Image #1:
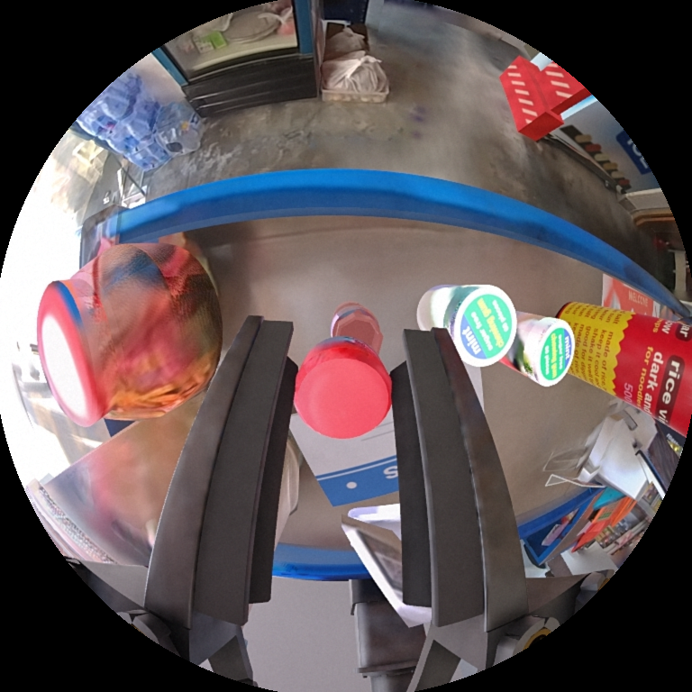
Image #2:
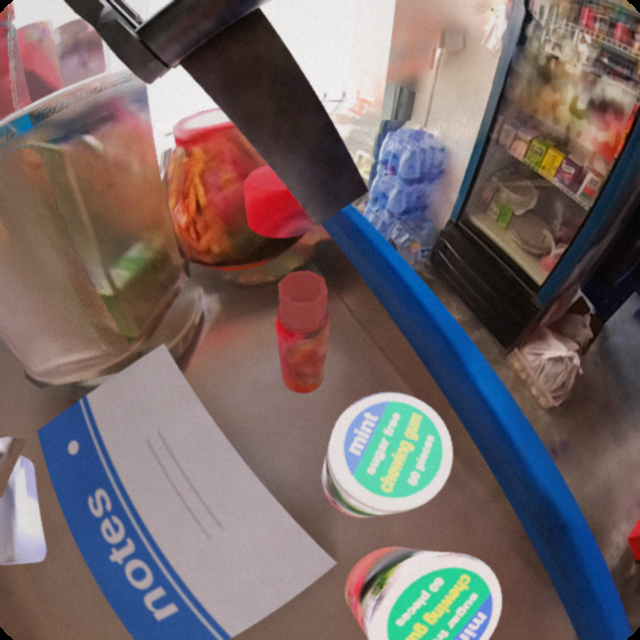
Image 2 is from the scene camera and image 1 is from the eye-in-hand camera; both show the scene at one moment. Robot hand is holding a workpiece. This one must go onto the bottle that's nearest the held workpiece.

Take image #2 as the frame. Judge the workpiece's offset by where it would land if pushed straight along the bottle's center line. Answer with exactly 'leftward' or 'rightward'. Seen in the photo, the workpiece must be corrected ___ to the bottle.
rightward
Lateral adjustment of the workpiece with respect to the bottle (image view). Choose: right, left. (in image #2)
Right
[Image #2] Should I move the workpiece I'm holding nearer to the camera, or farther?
I should move it nearer.
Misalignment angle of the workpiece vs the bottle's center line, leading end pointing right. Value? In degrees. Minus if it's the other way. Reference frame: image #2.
0
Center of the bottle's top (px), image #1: (359, 340)
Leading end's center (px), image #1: (342, 376)
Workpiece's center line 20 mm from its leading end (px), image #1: (343, 402)
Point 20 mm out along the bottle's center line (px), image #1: (363, 351)
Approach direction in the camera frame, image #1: [-0.03, -0.23, 0.97]
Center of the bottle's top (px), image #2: (302, 287)
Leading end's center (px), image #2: (283, 218)
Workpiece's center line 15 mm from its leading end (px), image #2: (281, 185)
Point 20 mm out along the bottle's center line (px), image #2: (302, 253)
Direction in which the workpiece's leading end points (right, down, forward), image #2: [-0.04, 0.62, 0.78]
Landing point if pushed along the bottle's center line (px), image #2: (285, 278)
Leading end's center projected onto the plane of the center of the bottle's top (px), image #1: (341, 351)
